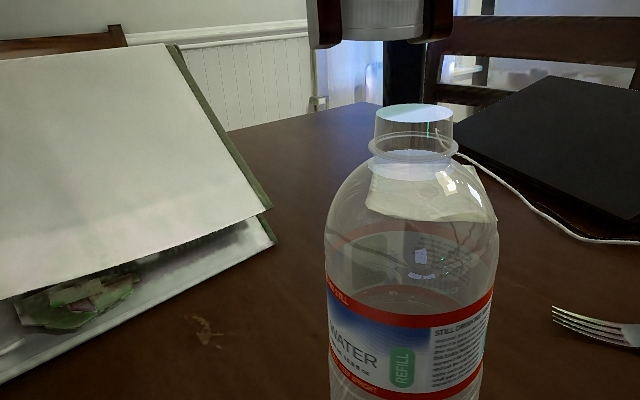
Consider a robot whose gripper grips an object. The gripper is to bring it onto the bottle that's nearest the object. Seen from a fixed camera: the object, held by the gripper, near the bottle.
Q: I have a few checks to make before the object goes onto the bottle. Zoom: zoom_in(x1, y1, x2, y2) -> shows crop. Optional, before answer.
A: zoom_in(250, 0, 500, 250)
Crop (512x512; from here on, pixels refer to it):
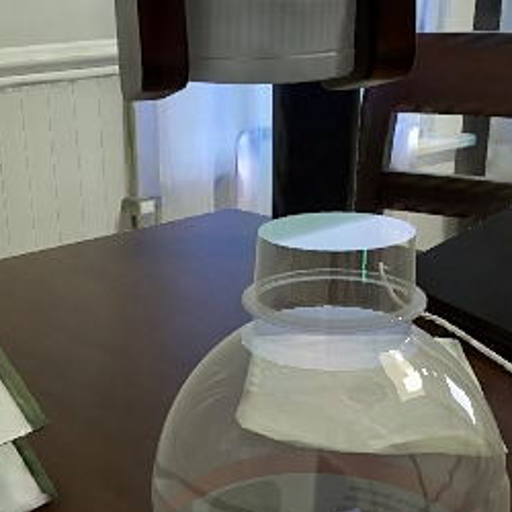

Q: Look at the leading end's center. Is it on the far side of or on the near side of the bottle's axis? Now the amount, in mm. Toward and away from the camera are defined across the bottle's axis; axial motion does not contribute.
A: Far side, 2.9 mm

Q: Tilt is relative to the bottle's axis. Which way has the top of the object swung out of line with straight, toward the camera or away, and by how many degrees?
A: Toward the camera, 2°

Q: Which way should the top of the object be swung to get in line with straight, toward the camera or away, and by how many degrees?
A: Away from the camera, 2°

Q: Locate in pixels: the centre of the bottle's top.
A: (335, 229)

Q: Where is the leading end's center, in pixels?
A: (256, 71)

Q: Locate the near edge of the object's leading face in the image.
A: (251, 84)

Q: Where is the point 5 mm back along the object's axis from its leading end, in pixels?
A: (257, 36)

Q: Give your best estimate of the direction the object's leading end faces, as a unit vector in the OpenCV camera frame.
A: [0.03, 0.88, 0.47]

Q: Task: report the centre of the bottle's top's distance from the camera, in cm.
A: 14.5 cm

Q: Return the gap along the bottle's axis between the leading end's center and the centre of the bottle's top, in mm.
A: 23.8 mm

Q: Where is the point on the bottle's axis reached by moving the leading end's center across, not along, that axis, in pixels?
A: (342, 69)

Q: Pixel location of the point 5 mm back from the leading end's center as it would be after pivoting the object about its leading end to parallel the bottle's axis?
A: (256, 36)

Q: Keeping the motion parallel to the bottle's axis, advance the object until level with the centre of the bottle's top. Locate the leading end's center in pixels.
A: (255, 226)
